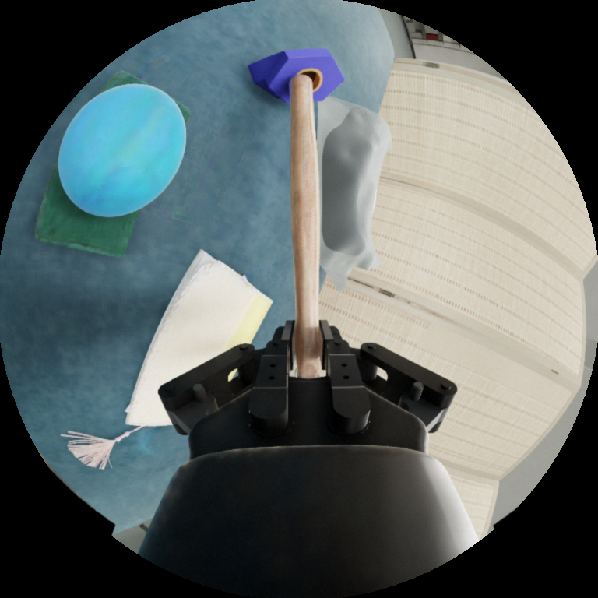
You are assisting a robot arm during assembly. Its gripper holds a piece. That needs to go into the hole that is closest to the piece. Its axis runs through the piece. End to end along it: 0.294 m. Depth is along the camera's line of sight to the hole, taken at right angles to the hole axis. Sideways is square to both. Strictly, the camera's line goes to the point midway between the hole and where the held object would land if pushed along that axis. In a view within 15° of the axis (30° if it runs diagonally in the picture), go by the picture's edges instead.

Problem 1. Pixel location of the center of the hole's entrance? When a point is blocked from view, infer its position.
(308, 81)

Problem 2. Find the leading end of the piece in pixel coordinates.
(300, 83)

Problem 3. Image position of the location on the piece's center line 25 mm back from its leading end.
(301, 99)

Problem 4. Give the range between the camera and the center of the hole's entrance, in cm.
23.4 cm

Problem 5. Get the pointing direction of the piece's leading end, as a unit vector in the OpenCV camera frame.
[-0.02, -0.99, -0.14]

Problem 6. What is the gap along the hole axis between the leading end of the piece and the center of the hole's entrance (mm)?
2.3

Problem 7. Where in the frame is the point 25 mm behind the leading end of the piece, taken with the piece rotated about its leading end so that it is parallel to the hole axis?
(308, 98)

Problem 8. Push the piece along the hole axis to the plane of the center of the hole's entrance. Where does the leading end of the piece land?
(300, 82)

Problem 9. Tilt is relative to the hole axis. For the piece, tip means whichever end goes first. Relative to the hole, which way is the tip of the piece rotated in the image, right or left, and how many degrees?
Right, 13.5 degrees

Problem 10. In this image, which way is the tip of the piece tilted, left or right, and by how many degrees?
Right, 13.5 degrees

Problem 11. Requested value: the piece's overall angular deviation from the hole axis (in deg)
14.1
